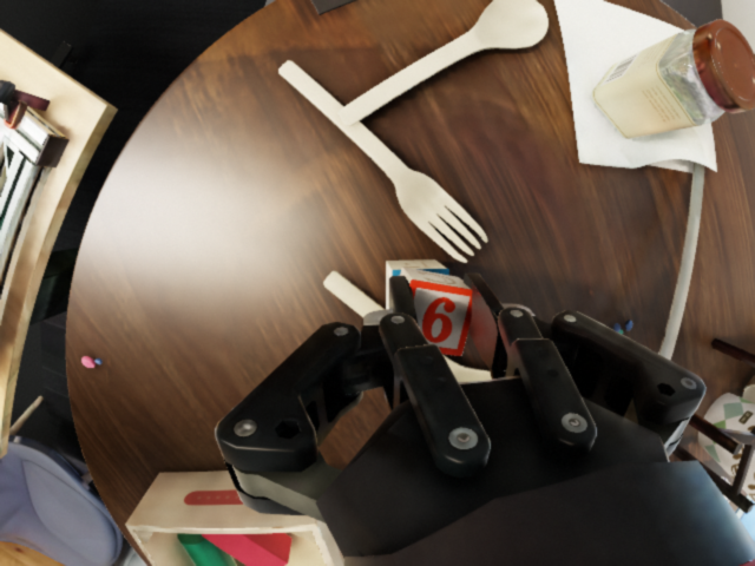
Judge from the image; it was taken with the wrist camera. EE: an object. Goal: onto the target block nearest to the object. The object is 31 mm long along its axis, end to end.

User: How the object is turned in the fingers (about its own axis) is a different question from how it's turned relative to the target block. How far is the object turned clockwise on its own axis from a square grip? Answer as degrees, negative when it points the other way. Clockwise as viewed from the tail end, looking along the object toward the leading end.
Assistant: +12
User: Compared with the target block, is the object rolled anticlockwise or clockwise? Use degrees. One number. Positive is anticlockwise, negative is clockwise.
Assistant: -11
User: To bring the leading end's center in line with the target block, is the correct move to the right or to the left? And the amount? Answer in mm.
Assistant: Left, 1.5 mm
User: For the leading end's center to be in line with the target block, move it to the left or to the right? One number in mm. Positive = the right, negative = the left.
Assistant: -1.5
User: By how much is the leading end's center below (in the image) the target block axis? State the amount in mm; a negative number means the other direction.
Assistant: +1.0
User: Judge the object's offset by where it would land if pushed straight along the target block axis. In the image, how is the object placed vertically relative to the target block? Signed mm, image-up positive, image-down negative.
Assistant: -1.0 mm
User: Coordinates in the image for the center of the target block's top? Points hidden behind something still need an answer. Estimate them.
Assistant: (420, 297)
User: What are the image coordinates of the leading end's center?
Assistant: (424, 301)
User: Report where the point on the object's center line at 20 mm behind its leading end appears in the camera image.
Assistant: (431, 312)
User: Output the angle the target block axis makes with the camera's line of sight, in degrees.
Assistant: 16°
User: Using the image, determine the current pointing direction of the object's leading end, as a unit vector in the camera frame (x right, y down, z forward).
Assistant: [-0.05, -0.20, 0.98]
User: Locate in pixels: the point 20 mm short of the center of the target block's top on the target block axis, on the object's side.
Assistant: (427, 307)
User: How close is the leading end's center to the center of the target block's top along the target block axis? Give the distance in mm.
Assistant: 4.5 mm
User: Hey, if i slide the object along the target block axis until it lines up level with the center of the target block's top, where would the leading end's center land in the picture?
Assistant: (423, 299)
